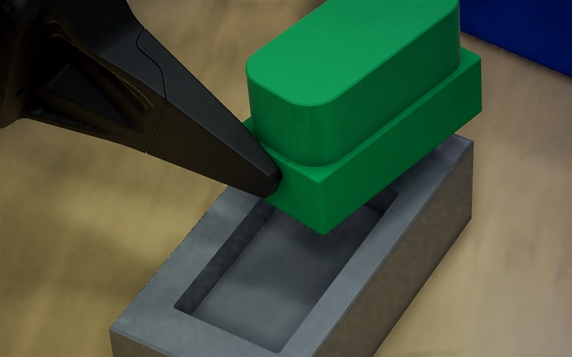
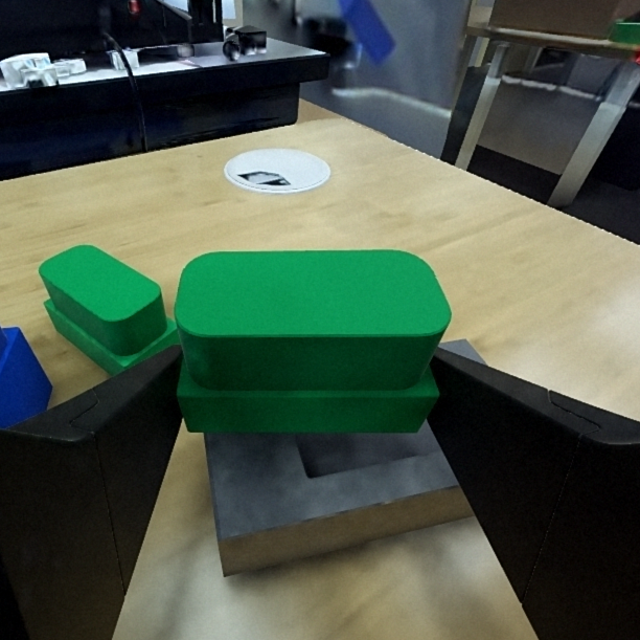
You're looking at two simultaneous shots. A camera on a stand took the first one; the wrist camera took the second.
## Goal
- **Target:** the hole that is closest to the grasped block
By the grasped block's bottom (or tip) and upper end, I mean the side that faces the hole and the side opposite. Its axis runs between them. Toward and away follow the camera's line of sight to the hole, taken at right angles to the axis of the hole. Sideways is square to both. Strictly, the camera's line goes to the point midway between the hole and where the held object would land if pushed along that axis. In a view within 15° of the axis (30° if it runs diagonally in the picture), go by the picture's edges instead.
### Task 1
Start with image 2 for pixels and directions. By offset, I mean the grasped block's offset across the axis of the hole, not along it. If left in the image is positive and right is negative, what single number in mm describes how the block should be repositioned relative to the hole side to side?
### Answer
-28 mm

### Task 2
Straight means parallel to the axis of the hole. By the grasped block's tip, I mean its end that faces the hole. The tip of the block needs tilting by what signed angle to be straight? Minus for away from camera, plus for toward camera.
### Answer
+4°

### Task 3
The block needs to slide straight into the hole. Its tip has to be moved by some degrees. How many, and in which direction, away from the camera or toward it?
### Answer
4 degrees, toward the camera.

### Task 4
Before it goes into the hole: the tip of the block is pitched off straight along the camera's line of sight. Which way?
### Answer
Away from the lens

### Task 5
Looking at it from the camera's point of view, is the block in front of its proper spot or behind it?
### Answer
front

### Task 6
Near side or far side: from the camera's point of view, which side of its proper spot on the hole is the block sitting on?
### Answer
Near side

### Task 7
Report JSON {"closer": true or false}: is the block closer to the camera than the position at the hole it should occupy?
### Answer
{"closer": true}

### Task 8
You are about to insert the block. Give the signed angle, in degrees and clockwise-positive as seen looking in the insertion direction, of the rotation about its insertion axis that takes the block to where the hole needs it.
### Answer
-13°

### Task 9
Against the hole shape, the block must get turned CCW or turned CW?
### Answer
CCW

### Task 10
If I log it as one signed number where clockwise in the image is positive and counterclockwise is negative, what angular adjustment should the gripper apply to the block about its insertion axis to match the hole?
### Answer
-13°
